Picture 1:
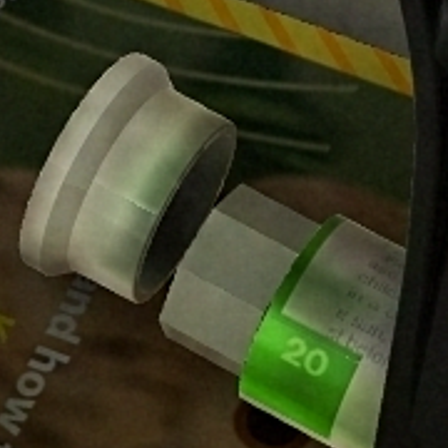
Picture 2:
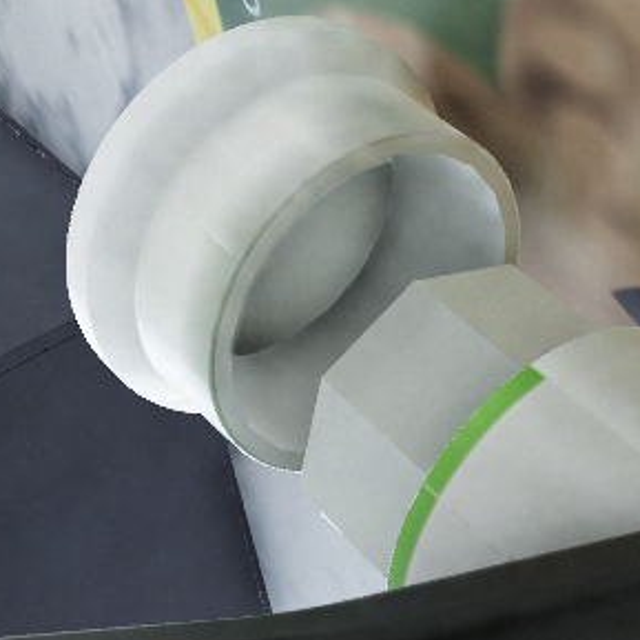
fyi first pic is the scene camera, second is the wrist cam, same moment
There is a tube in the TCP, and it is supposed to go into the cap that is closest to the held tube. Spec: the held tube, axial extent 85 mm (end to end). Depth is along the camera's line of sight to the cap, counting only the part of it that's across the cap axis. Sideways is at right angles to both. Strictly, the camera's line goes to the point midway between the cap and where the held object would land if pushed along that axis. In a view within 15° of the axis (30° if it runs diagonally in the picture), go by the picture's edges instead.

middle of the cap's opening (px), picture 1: (186,213)
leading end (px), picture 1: (203,259)
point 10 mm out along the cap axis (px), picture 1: (247,246)
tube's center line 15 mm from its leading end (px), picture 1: (296,309)
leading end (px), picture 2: (431,403)
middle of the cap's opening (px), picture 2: (375,307)
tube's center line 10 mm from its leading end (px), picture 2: (517,477)
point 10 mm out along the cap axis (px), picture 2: (458,374)
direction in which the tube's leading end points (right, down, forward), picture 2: [-0.60, -0.41, 0.69]
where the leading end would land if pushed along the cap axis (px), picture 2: (384,363)
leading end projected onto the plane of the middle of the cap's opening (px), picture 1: (166,239)

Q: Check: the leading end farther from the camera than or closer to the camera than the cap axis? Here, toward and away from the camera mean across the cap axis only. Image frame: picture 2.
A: farther

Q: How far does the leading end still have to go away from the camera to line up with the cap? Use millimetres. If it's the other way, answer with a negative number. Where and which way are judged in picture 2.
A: -4.9

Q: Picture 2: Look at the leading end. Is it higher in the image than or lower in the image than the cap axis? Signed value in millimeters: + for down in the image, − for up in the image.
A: 2.8

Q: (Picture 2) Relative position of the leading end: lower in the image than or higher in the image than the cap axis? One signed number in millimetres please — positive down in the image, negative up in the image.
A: 2.8
